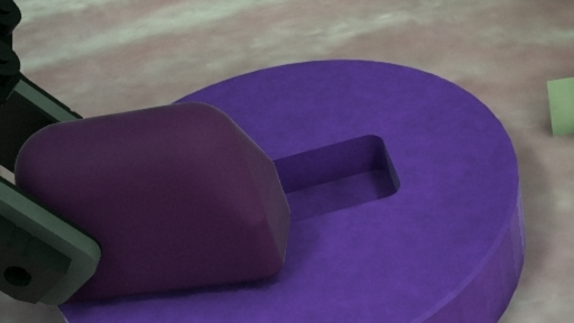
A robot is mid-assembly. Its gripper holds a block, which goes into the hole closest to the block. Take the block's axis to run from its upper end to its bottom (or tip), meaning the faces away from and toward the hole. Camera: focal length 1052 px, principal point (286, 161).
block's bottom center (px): (169, 256)
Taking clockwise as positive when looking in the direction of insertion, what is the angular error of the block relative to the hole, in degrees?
14°
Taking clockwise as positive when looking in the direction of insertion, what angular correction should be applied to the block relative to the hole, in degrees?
-14°
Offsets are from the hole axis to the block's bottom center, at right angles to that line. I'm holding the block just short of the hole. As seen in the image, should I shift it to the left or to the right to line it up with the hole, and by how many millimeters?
To the right, 32.1 mm
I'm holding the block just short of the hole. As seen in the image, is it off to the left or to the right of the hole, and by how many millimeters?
To the left, 32.1 mm
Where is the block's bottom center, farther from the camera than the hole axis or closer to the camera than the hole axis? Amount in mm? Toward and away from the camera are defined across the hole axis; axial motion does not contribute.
closer, 13.5 mm
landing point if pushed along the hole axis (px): (171, 262)
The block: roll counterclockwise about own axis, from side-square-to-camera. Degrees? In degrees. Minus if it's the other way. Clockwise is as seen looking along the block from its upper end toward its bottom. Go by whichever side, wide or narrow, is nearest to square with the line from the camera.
-26
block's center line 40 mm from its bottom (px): (114, 132)
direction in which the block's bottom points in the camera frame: [0.26, 0.79, 0.56]
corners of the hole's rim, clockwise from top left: (157, 191), (379, 131), (404, 192), (163, 258)
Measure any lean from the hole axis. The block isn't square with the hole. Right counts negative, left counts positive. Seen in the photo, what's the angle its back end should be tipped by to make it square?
-2°
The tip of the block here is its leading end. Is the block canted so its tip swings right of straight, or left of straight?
Right
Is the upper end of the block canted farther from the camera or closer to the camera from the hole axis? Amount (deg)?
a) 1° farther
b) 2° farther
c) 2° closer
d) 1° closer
b
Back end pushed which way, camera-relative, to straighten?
Toward the camera.
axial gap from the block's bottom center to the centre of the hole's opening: 2.1 mm
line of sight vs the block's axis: 53°
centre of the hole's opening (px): (275, 192)
